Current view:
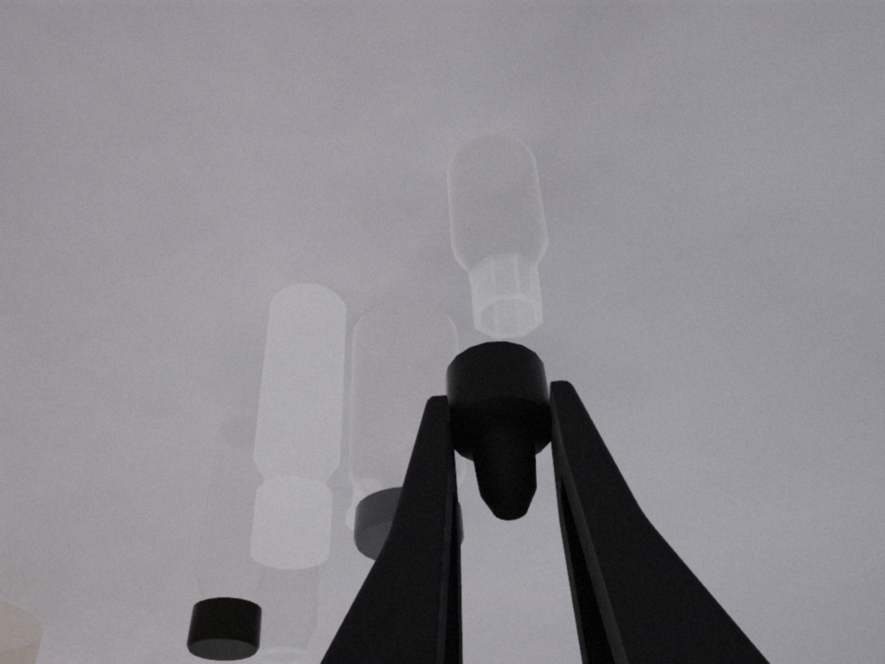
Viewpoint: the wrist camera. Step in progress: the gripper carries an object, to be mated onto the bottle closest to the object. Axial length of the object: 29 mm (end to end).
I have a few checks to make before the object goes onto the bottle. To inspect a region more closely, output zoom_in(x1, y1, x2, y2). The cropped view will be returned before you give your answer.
zoom_in(240, 250, 650, 660)
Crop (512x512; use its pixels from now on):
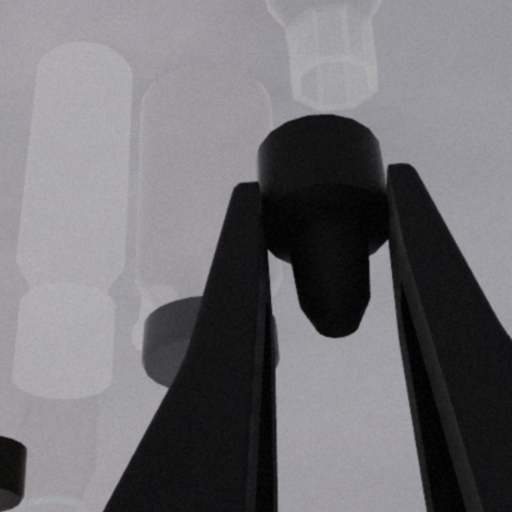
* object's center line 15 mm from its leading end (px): (326, 238)
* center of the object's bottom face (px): (318, 158)
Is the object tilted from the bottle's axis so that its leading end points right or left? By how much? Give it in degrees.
0°
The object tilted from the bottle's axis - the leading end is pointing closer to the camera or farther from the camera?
farther
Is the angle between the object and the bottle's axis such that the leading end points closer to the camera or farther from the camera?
farther
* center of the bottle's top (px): (334, 84)
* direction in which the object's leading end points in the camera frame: [-0.02, -0.69, 0.73]
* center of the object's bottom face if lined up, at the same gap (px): (342, 154)
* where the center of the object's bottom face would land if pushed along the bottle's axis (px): (311, 88)
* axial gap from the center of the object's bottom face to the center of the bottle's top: 13.2 mm
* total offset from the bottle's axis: 3.5 mm
